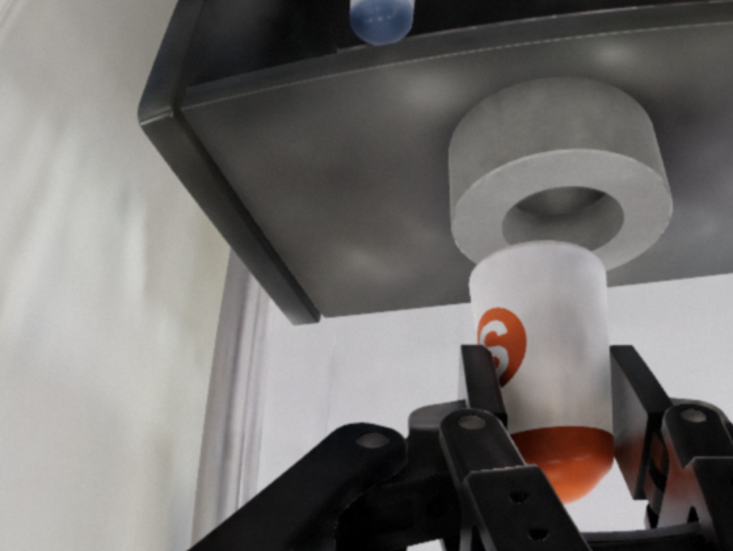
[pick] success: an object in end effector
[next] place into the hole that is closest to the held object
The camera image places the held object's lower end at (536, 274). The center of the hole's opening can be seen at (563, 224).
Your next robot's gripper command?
Move the object 9 mm to the right and 13 mm further from the camera. Then push it straight in.
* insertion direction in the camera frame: [-0.01, -0.87, 0.50]
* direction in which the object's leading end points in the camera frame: [-0.01, -0.88, 0.48]
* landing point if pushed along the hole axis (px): (529, 202)
